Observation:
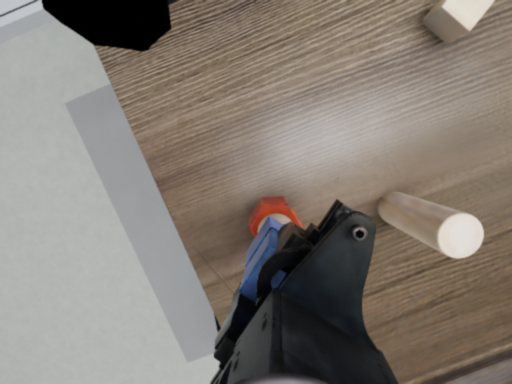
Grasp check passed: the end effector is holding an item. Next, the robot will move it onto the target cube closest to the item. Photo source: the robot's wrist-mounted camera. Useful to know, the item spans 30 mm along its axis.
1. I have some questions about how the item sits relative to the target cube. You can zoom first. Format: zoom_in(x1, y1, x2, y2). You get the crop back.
zoom_in(180, 190, 320, 330)
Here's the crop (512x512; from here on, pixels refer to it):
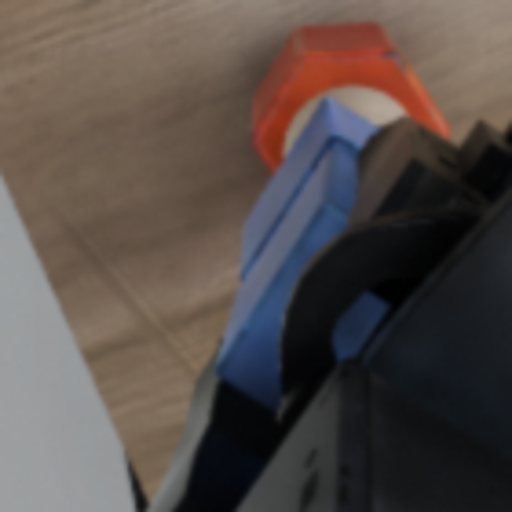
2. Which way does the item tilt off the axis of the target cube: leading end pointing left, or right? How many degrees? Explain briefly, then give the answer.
Leading end at (359, 268)
20 mm back along its center line: (359, 317)
If it were straight, that would be at (370, 319)
The difference has a component of 10.6 px left
At about 7.09 px/mm, that's 10.6 / 7.09 = 1.5 mm
Its rear end leans asin(1.5 / 20) = 4° that way, so its leading end points right
Final answer: Right, 4°
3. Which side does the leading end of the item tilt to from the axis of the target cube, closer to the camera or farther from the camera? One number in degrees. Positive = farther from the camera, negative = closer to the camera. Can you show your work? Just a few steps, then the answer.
Leading end at (359, 268)
20 mm back along its center line: (359, 317)
If it were straight, that would be at (370, 319)
The difference has a component of 3.9 px closer to the camera
At about 6.76 px/mm, that's 3.9 / 6.76 = 0.6 mm
Its rear end leans asin(0.6 / 20) = 2° that way, so its leading end points farther from the camera
Final answer: 2
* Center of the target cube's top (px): (358, 251)
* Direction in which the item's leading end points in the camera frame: [0.07, -0.12, 0.99]
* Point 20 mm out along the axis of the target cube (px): (369, 300)
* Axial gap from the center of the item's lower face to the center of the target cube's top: 3.1 mm
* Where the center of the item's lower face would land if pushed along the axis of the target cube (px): (357, 261)
